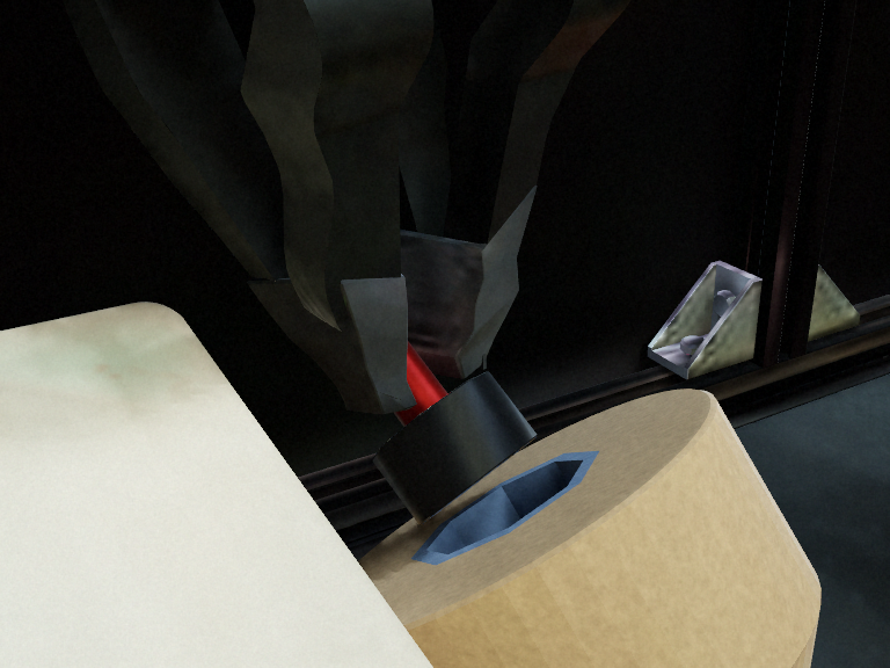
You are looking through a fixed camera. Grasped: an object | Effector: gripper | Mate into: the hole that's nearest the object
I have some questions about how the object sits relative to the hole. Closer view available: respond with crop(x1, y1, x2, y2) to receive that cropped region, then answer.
crop(290, 340, 570, 620)
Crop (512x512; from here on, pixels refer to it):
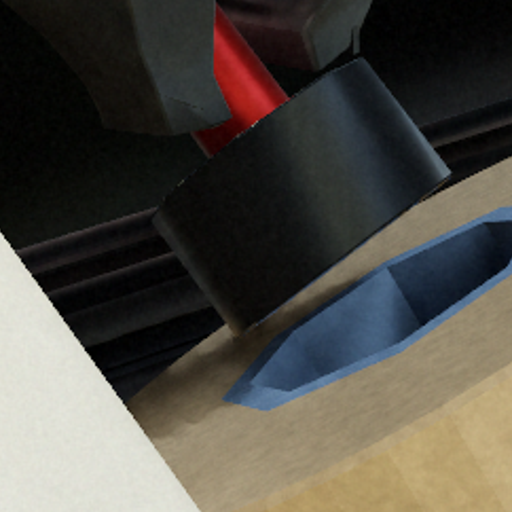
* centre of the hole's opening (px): (392, 301)
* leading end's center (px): (345, 257)
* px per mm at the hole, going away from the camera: 2.3
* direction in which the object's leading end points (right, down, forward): [0.60, 0.79, -0.14]
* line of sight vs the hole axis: 78°
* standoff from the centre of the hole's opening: 4 mm
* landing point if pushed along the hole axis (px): (368, 296)
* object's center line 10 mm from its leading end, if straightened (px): (292, 167)

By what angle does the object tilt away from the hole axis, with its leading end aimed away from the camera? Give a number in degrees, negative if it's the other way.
-11

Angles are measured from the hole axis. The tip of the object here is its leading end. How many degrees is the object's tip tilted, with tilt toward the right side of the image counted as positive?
6°

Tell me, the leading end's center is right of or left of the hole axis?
left

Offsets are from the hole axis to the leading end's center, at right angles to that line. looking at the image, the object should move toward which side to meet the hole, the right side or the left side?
the right side

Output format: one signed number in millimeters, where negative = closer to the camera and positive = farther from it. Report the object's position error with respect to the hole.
7

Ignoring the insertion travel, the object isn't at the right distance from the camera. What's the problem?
It's too far from the camera.
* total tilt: 12°
